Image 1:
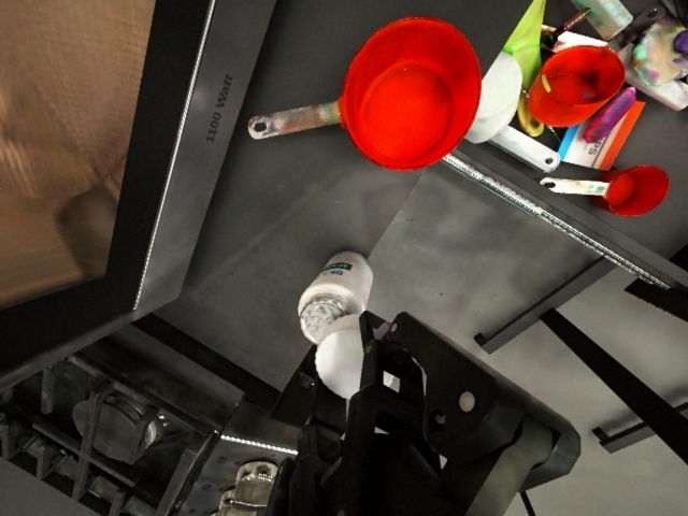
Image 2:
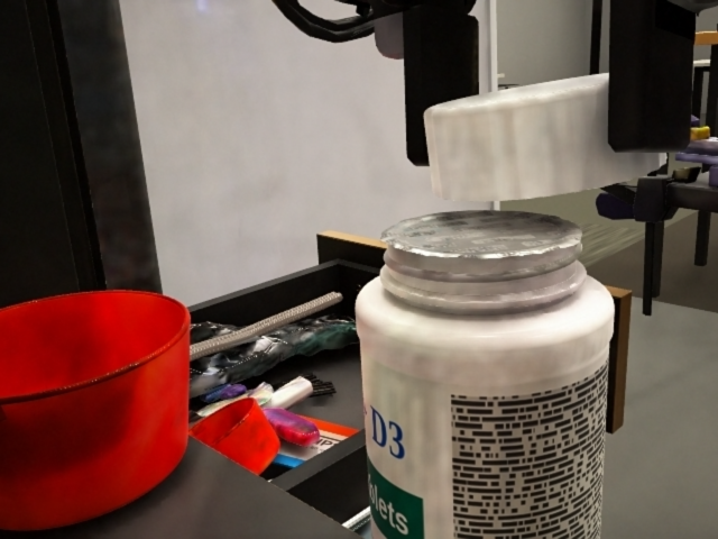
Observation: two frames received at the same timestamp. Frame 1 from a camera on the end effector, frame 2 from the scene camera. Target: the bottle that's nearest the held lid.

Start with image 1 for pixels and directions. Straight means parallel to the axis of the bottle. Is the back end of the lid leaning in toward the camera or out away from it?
toward

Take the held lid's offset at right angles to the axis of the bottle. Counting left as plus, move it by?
27 mm

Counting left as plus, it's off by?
-27 mm

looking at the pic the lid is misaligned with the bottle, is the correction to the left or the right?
to the left

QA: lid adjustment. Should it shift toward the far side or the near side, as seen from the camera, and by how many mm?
Near side, 5 mm
